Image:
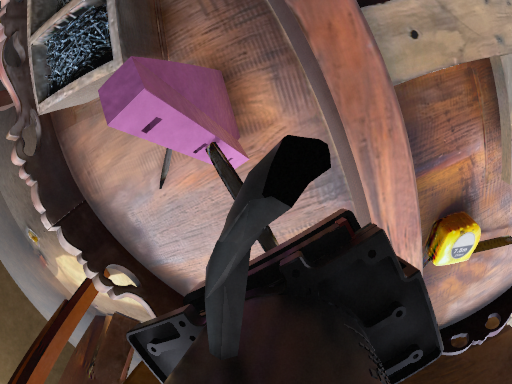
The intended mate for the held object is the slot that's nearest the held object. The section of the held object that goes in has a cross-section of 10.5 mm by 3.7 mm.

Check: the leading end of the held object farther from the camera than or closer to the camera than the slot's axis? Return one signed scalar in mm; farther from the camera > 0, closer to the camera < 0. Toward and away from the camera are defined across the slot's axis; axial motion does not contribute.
1.9
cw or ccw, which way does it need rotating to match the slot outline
cw
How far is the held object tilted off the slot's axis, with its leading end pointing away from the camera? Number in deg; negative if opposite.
0
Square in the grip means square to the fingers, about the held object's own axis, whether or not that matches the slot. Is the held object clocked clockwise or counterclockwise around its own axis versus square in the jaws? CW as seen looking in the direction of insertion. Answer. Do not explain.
Counterclockwise
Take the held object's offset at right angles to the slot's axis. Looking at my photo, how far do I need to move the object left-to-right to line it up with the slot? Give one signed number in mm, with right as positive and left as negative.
-7.0 mm
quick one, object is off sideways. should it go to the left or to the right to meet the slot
to the left
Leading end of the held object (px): [210, 145]
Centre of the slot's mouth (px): [200, 148]
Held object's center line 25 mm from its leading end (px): [227, 174]
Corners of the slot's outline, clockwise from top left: [192, 152], [205, 142], [208, 144], [195, 153]
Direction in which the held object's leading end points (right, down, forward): [-0.52, -0.84, 0.16]
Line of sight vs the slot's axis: 65°
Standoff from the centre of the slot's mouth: 1.3 mm
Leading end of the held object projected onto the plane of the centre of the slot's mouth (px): [209, 144]
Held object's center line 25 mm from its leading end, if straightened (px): [227, 174]
